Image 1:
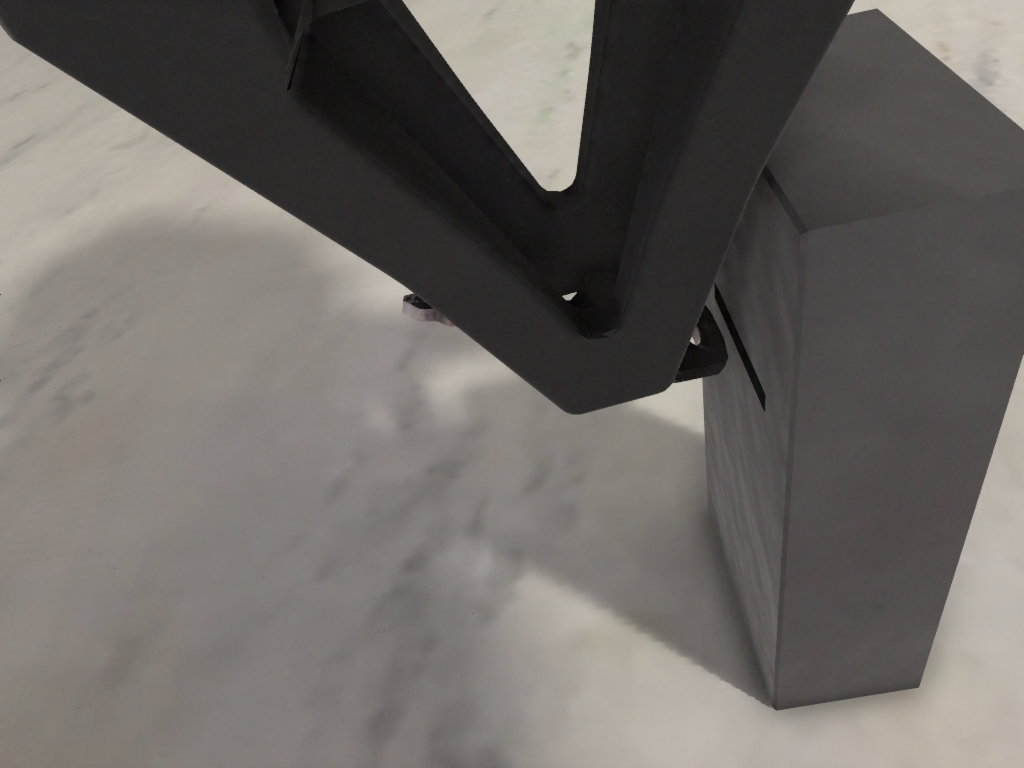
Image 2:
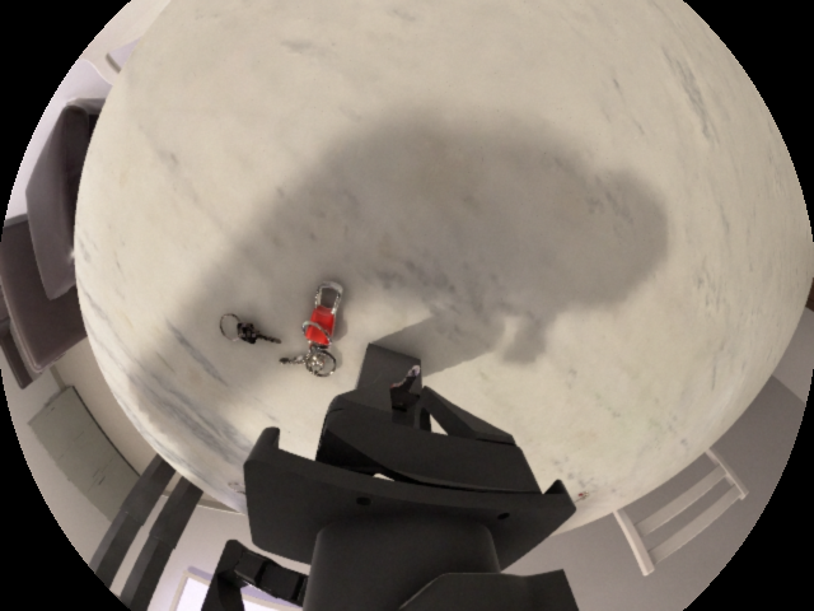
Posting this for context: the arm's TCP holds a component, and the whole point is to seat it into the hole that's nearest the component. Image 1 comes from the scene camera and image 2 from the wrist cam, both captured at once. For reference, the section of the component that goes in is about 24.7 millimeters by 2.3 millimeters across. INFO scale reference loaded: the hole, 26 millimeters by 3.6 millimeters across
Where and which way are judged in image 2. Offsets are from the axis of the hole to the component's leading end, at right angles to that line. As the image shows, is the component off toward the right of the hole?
Yes
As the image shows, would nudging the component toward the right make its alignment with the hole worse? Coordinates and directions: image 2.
Yes
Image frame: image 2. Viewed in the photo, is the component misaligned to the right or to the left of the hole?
Right
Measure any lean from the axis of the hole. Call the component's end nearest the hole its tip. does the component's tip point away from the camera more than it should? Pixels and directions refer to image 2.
yes
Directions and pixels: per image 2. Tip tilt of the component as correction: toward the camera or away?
As correction, the tip should be tilted 21° toward the camera.
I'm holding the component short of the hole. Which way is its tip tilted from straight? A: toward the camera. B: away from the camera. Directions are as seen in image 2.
B
